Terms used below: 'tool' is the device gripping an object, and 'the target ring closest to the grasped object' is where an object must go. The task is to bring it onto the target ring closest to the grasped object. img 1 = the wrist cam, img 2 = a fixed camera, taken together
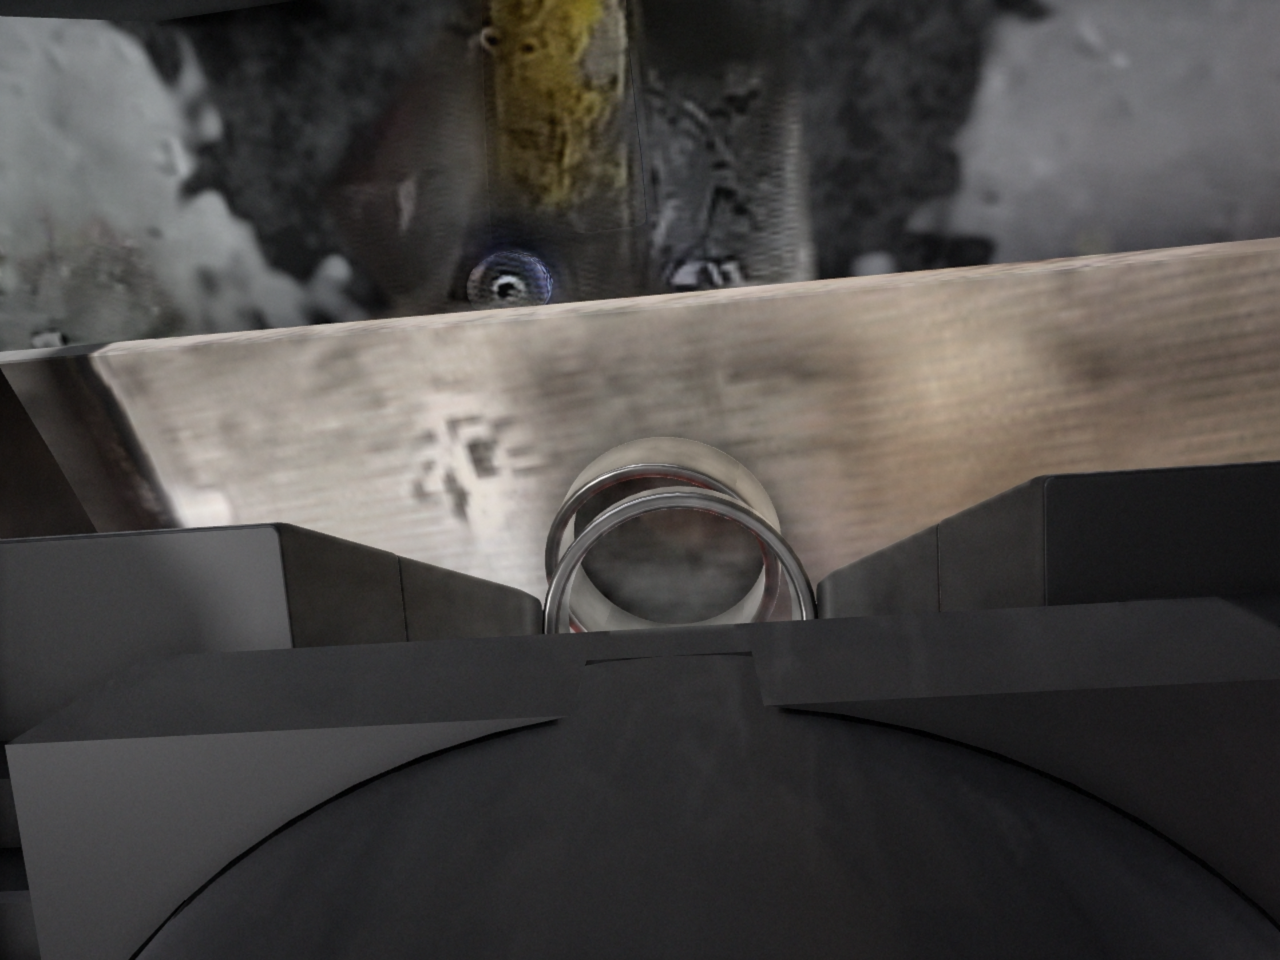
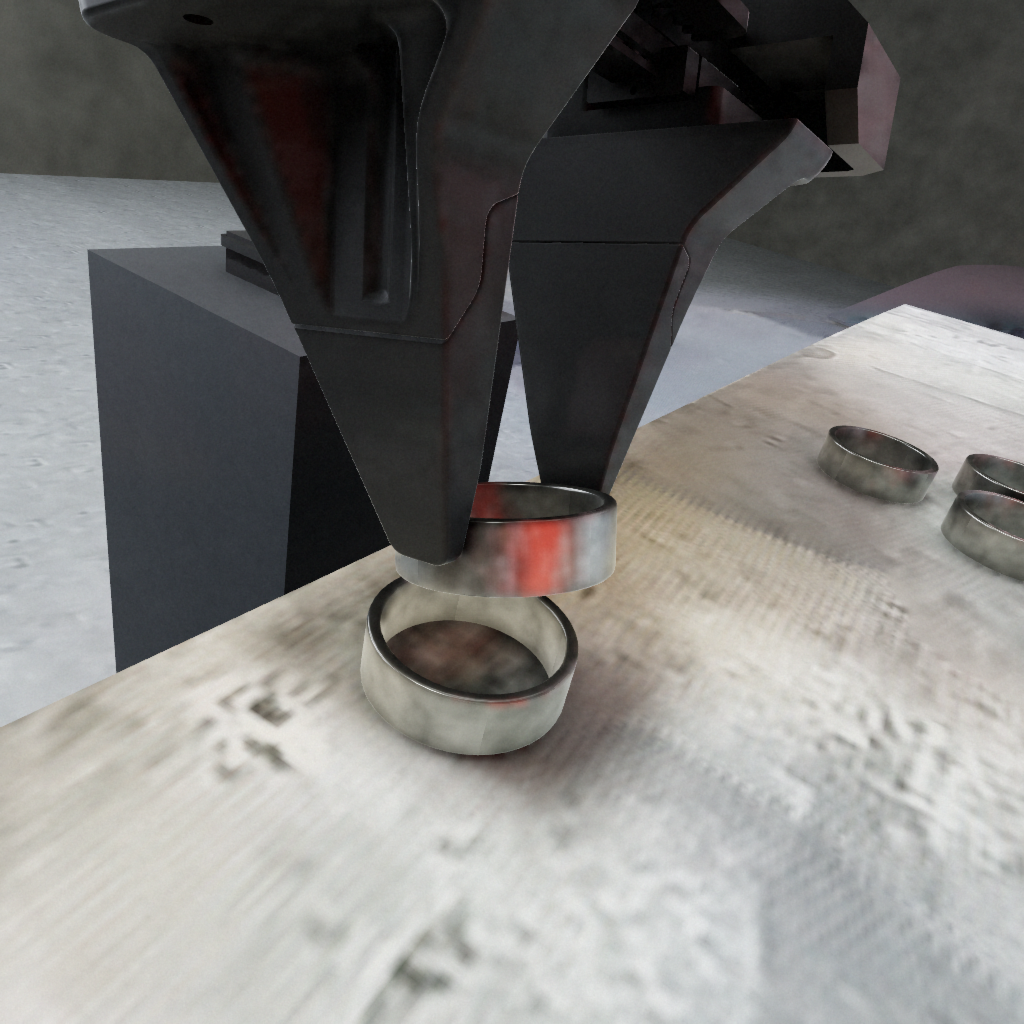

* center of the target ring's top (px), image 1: (659, 573)
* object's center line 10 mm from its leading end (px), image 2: (505, 509)
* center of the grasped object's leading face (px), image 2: (505, 565)

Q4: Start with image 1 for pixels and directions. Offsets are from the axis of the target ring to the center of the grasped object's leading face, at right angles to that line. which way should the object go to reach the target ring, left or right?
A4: left
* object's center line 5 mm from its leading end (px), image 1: (679, 620)
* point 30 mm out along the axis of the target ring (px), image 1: (629, 682)
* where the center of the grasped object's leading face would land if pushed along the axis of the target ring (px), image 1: (688, 576)
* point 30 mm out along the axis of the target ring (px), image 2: (508, 477)

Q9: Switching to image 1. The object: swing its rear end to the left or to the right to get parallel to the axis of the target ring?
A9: left
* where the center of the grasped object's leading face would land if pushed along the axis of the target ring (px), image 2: (493, 617)
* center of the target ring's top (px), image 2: (475, 625)
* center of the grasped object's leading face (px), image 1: (679, 613)

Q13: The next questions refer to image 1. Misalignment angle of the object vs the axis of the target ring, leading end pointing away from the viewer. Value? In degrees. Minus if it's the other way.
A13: 21
